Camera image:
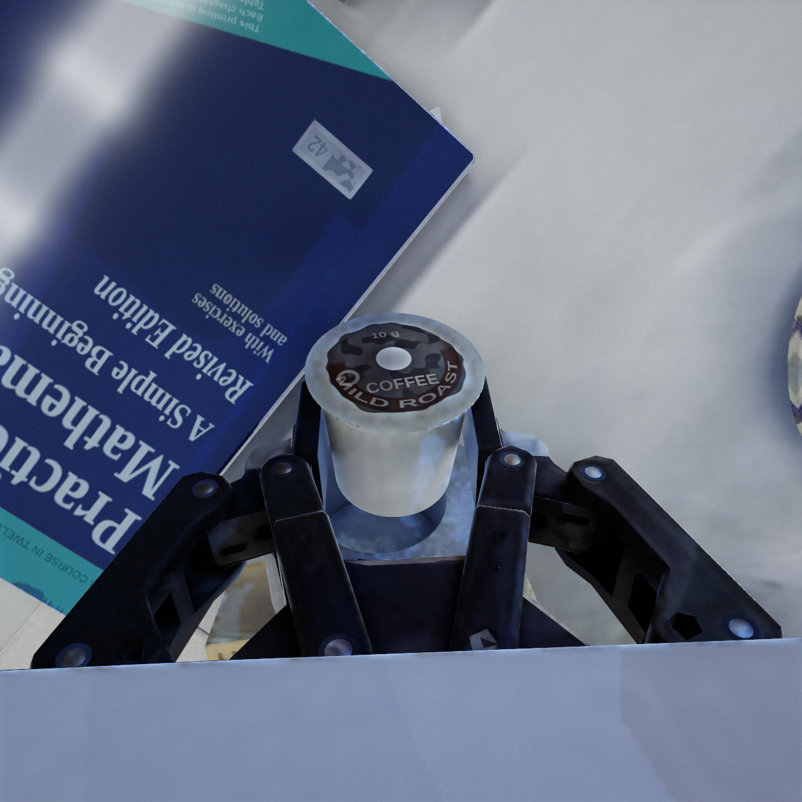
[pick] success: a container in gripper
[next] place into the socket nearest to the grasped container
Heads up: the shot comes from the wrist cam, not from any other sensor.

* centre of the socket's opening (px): (377, 497)
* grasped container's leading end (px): (392, 472)
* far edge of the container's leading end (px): (392, 430)
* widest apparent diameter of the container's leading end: 115 px
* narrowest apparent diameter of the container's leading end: 88 px
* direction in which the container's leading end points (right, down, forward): [-0.02, 0.72, 0.69]
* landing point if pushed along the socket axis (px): (392, 501)

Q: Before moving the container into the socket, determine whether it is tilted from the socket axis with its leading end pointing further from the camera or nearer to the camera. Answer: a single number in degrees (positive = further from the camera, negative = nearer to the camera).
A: 3

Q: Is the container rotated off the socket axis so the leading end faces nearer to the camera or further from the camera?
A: further

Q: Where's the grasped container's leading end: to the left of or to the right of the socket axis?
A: right

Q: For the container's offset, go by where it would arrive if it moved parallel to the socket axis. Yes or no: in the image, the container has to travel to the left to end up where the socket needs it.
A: Yes

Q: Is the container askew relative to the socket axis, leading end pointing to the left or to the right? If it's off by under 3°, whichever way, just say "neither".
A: neither

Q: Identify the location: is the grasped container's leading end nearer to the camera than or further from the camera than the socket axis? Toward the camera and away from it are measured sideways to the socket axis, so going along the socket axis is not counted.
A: nearer

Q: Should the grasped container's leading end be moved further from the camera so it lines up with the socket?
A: yes
